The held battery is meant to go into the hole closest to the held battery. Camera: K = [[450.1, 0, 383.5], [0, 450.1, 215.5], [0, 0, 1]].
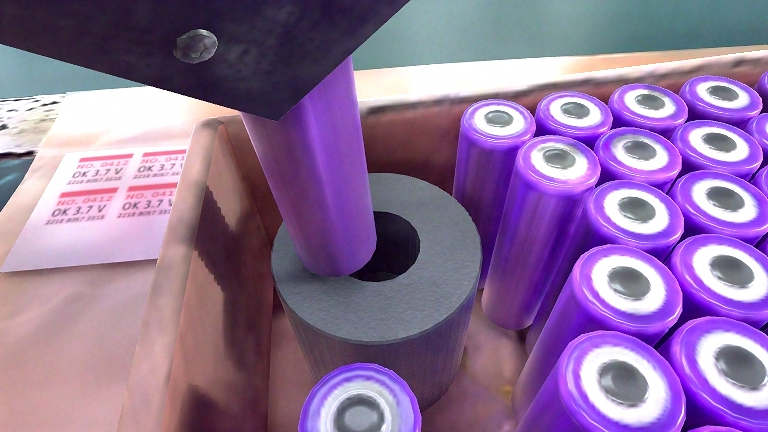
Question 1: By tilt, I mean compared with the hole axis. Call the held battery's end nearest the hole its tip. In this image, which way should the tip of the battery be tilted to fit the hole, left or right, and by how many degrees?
Left, 2 degrees
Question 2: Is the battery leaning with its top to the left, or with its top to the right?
Top to the left
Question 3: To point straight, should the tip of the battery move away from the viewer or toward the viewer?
toward
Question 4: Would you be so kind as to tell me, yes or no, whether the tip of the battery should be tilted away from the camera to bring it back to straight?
No
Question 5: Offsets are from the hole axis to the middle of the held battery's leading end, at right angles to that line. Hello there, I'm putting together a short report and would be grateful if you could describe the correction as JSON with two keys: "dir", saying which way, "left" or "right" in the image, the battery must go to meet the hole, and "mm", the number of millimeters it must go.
{"dir": "right", "mm": 8.8}
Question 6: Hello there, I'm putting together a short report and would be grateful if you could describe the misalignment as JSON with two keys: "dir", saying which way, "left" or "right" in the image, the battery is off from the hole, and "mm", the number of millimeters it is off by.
{"dir": "left", "mm": 8.8}
